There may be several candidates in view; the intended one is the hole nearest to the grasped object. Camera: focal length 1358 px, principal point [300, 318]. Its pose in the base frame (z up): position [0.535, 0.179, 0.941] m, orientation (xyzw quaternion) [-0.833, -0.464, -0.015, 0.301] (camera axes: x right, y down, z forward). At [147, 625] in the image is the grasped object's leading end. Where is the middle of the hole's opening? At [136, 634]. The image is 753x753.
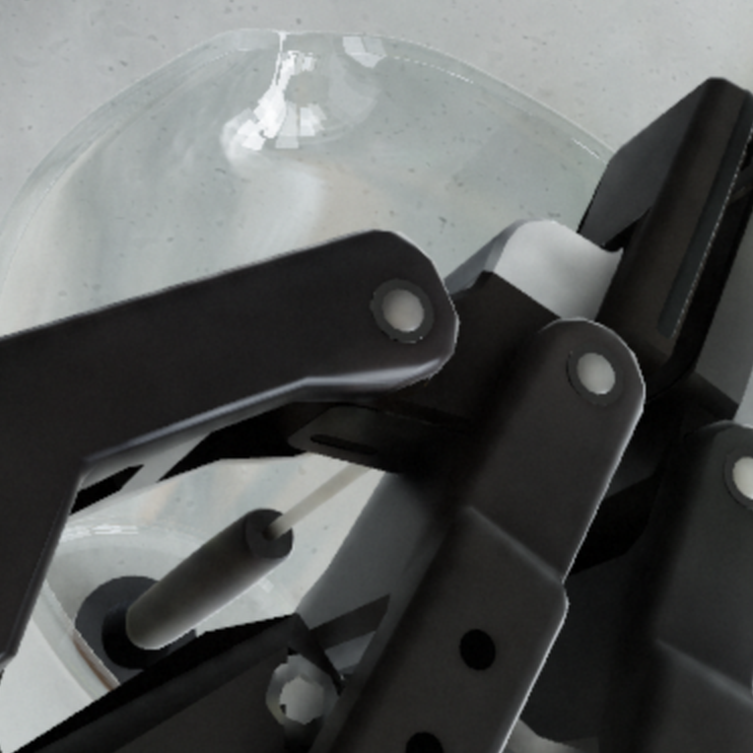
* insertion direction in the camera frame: [-0.30, 0.49, 0.82]
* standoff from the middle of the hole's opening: 0.0031 m
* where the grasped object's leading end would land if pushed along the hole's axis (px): [145, 629]
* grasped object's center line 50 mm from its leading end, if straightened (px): [199, 551]
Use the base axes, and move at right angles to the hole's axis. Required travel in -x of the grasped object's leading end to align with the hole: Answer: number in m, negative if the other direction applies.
0.0000
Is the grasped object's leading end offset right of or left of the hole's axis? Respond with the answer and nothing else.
right
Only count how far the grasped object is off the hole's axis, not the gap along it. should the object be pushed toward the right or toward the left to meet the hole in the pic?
toward the left
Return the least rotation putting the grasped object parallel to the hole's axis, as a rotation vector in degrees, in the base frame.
[2, -6, 0]
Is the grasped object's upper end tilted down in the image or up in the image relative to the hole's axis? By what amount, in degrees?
down, 4.1°
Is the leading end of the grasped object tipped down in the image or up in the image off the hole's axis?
up
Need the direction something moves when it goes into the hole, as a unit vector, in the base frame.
[0.00, 0.00, -1.00]
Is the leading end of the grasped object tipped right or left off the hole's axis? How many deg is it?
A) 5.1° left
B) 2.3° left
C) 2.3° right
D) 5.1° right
A
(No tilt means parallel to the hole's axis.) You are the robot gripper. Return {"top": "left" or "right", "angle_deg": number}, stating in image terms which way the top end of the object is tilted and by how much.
{"top": "right", "angle_deg": 5.1}
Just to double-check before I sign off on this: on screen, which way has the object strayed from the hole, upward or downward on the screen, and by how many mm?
Upward, 1.5 mm
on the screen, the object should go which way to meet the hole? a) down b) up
a
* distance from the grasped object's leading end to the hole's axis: 0.0025 m
